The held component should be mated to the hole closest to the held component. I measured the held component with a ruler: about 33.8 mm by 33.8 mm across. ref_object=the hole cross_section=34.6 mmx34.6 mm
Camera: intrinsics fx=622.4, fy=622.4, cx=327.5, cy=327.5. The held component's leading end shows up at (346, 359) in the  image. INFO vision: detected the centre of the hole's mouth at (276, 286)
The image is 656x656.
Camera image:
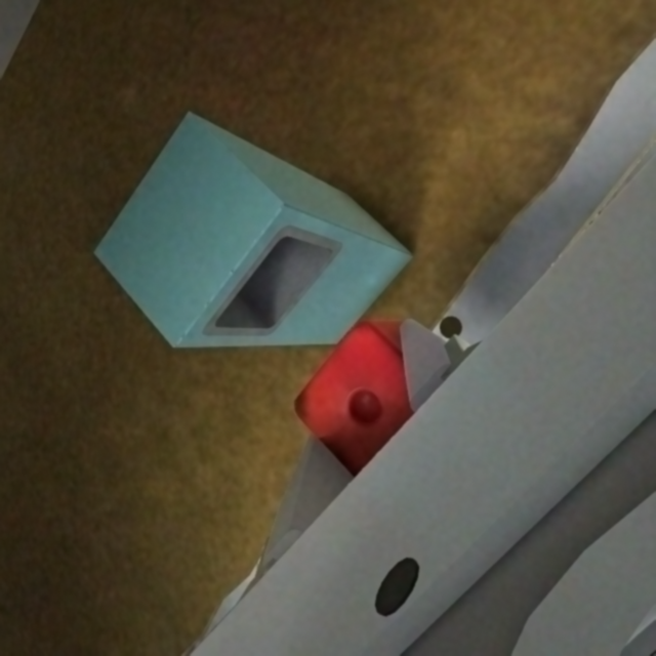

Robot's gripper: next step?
It's lined up and straight, so guide it straight in.

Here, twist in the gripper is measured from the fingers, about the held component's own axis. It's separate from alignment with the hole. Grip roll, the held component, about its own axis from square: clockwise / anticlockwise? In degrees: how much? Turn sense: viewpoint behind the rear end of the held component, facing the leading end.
Anticlockwise, 5 degrees

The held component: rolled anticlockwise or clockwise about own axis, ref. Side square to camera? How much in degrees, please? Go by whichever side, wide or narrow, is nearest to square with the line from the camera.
Anticlockwise, 19 degrees

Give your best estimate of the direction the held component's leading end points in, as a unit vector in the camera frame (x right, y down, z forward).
[-0.67, -0.67, 0.32]

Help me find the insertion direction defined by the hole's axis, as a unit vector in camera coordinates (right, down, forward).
[-0.66, -0.68, 0.32]

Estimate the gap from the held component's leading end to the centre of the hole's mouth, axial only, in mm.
32 mm

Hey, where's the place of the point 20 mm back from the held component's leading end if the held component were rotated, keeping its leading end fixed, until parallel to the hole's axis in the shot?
(394, 408)

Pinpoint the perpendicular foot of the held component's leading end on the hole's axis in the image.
(346, 359)

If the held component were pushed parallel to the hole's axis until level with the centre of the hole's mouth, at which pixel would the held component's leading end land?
(276, 286)
